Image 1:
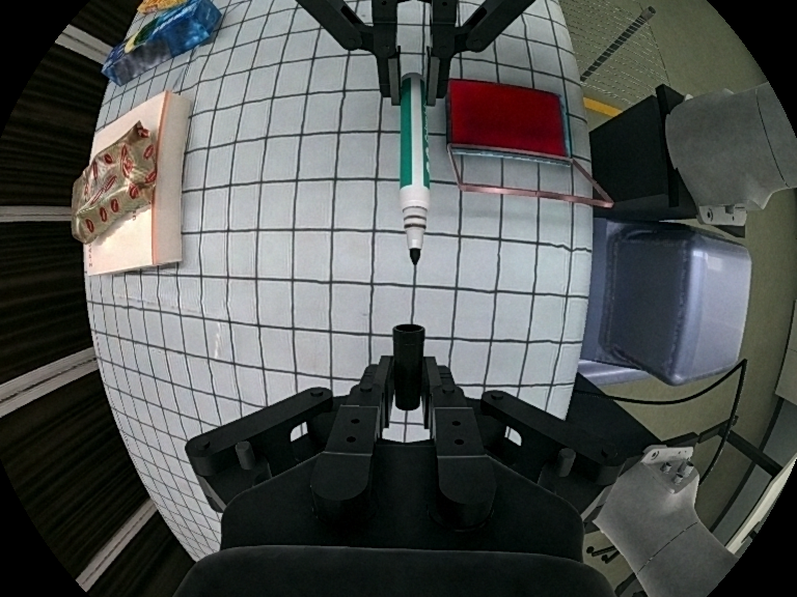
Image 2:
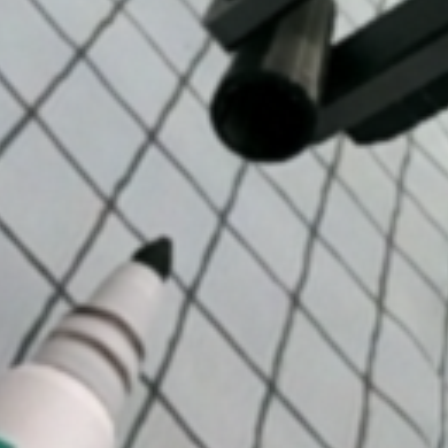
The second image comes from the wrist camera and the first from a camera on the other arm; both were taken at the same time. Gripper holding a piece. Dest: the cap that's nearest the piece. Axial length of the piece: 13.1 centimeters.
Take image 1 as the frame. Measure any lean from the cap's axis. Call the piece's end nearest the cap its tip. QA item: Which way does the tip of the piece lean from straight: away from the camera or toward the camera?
The tip leans 16.4° toward the camera.
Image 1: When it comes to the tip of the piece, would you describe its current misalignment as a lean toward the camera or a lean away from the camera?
Toward
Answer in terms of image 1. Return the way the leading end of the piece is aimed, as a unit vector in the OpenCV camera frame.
[-0.01, 0.99, -0.11]
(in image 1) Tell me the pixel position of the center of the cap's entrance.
x=408, y=327
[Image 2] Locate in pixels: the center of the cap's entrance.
x=261, y=119
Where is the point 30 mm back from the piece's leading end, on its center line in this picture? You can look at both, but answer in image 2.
x=58, y=410
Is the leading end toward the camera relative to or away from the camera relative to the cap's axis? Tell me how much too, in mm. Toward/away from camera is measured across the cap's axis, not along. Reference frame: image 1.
Away, 8 mm
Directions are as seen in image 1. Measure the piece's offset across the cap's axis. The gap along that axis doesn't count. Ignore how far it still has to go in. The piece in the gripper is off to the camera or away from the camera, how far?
Away from the camera, 8 mm.
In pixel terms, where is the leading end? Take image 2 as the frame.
x=167, y=239
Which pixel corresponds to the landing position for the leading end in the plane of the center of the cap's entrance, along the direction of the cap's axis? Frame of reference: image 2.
x=210, y=131
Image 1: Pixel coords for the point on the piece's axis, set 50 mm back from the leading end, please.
x=414, y=177
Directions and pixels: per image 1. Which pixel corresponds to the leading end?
x=415, y=264
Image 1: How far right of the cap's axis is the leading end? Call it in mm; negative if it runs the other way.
+3
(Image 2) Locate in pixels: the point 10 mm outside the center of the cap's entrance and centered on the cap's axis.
x=251, y=151
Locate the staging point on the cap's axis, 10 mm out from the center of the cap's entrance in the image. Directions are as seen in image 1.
x=409, y=307
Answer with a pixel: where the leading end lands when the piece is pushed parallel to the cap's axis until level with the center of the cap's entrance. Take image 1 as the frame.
x=414, y=323
